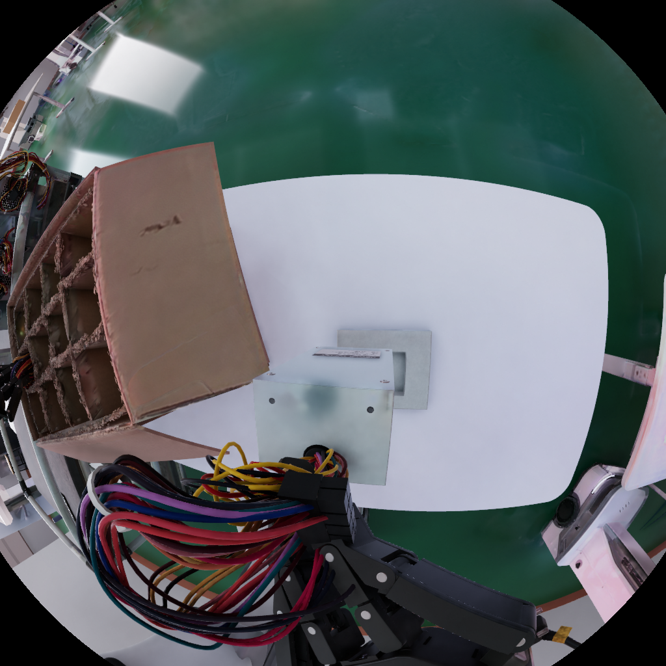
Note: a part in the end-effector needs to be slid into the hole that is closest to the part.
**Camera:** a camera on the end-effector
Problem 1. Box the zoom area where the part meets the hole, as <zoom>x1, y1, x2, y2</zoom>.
<zoom>110, 230, 510, 630</zoom>
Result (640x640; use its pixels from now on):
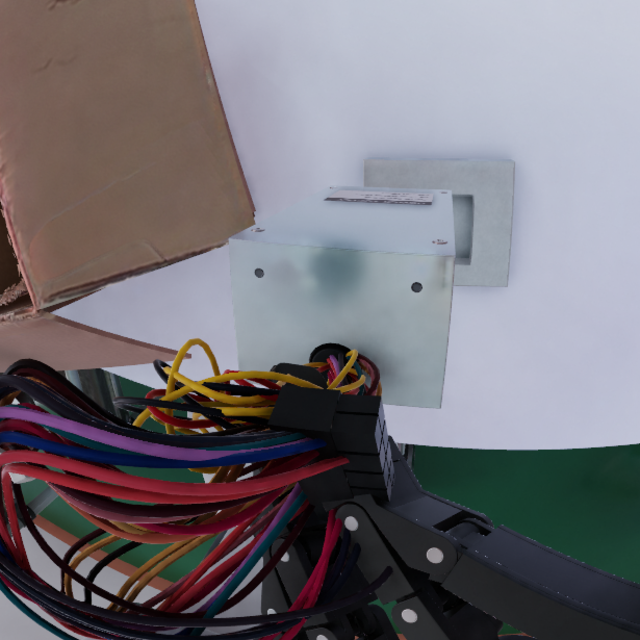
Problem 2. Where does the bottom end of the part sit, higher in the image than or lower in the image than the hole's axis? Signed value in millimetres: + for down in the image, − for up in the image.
-21.1
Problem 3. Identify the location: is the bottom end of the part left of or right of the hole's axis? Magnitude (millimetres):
left, 21.8 mm
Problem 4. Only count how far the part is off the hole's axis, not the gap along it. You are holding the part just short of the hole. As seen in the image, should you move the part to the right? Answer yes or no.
Yes
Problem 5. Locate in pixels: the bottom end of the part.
[389, 233]
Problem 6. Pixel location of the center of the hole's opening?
[426, 229]
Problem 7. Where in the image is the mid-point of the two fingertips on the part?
[274, 382]
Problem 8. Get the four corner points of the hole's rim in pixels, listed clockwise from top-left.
[379, 192], [474, 194], [471, 265], [379, 261]
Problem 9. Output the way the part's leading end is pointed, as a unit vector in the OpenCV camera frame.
[0.20, -0.09, 0.98]
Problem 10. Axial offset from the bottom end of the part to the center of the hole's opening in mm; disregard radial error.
Unclear from nearly end-on: roughly 67 to 109 mm. A side view would settle it.
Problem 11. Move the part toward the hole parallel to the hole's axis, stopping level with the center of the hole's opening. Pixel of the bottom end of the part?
[403, 206]
